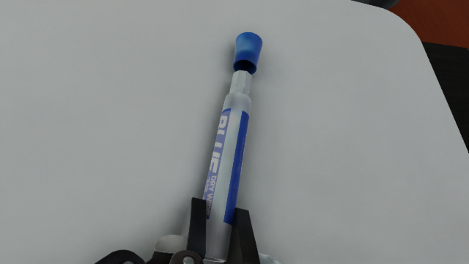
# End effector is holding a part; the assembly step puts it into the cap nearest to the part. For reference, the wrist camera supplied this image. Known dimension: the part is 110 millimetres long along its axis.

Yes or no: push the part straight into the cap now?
Yes. It's lined up and straight, so push it straight in.
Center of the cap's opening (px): [244, 67]
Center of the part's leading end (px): [242, 76]
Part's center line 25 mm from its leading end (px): [236, 108]
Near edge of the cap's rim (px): [246, 60]
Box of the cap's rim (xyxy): [234, 59, 255, 74]
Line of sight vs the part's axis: 50 degrees
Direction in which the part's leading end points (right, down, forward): [0.16, -0.86, 0.49]
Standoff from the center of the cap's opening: 7.9 mm
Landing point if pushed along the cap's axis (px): [244, 67]
